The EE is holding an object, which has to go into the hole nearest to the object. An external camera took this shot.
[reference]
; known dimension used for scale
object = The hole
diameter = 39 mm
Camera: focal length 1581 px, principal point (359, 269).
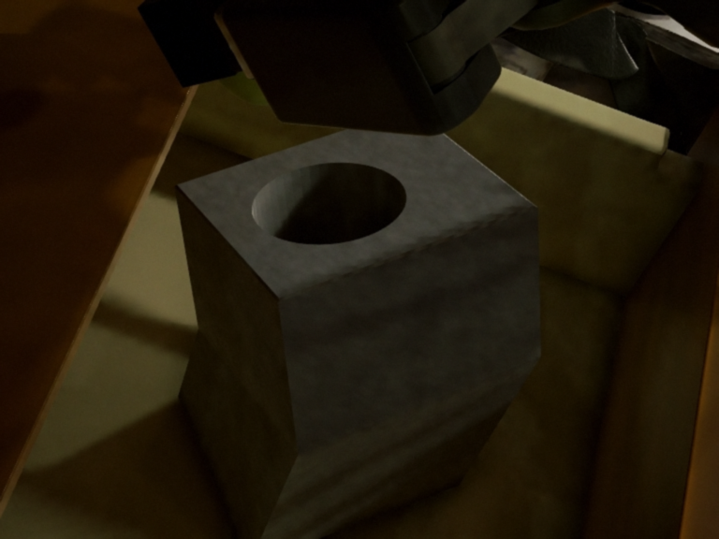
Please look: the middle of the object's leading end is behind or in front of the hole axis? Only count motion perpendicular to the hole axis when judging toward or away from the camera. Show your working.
Leading end at (265, 101), hole at (329, 202)
Gap along the axis ≈ 26.4 mm
Pushed straight in, it lands at (277, 193)
Its miss has a component of 14.8 px away from the viewer
Scale that way ≈ 2.04 px/mm
Offset = 14.8 / 2.04 = 7.3 mm
Answer: behind
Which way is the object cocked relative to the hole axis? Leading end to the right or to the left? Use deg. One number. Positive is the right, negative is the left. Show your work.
Leading end at (265, 101)
10 mm back along its center line: (261, 65)
If it were straight, that would be at (261, 65)
The difference has a component of 0.1 px to the left
At about 4.13 px/mm, that's 0.1 / 4.13 = 0.0 mm
Its back end leans asin(0.0 / 10) = 0° that way
Answer: 0
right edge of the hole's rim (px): (406, 193)
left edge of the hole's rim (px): (251, 210)
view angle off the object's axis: 62°
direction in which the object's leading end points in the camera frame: [0.08, 0.82, 0.57]
